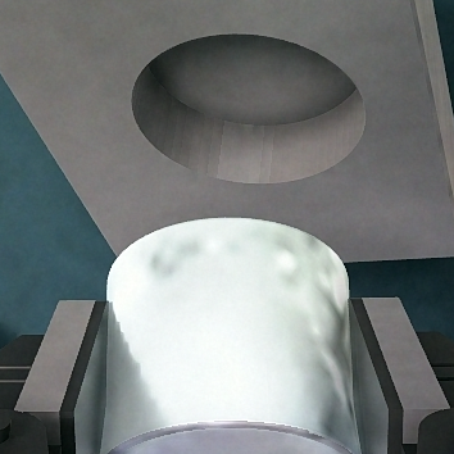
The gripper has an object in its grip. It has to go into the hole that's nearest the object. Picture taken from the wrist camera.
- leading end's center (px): (227, 284)
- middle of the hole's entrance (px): (247, 114)
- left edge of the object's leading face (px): (107, 281)
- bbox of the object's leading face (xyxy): [107, 215, 347, 343]
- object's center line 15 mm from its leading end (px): (228, 378)
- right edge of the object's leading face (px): (346, 288)
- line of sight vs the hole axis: 51°
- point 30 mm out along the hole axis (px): (227, 283)
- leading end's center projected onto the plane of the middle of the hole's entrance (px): (244, 138)
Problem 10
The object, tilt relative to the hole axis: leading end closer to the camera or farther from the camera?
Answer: farther
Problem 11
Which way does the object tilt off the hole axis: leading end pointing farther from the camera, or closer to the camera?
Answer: farther
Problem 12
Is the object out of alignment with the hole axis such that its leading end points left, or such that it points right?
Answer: left
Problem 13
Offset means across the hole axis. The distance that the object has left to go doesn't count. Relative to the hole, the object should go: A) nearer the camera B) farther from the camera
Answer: A
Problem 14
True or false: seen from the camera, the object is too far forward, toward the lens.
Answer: False
